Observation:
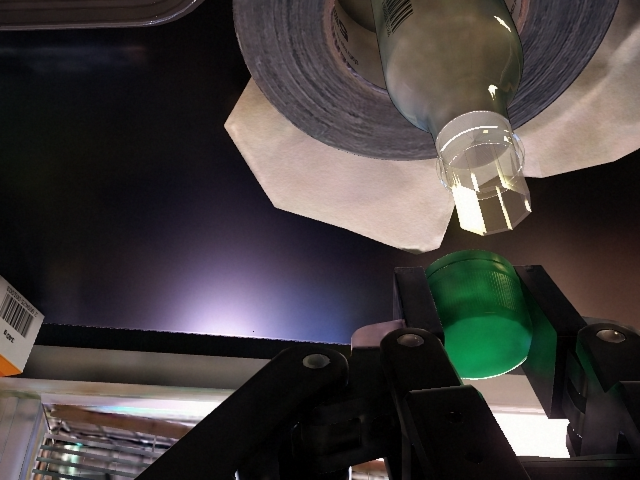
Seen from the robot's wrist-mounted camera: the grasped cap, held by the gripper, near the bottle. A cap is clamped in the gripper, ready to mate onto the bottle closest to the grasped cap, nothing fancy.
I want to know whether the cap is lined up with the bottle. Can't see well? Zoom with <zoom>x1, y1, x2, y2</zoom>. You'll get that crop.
<zoom>320, 120, 640, 440</zoom>
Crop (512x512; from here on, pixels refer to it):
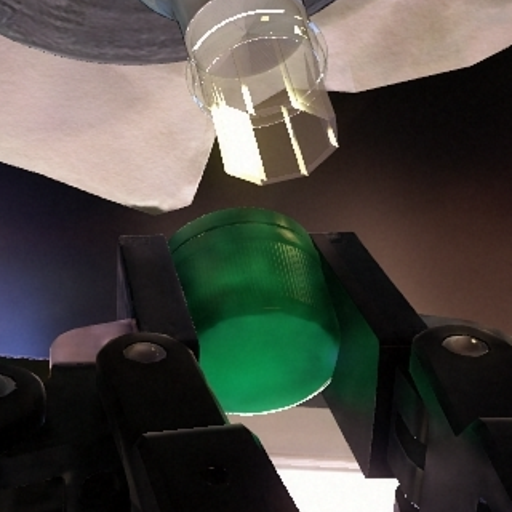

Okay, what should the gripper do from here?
Swing the cap's back end 8.7° further from the camera, pivoting on its leading end. Move the cap 12 mm to the right. Then push it straight on.
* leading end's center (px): x=235, y=265
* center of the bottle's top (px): x=278, y=145
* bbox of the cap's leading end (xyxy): [155, 206, 315, 317]
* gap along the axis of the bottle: 22 mm
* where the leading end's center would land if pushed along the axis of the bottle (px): x=211, y=163
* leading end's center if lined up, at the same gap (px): x=308, y=247
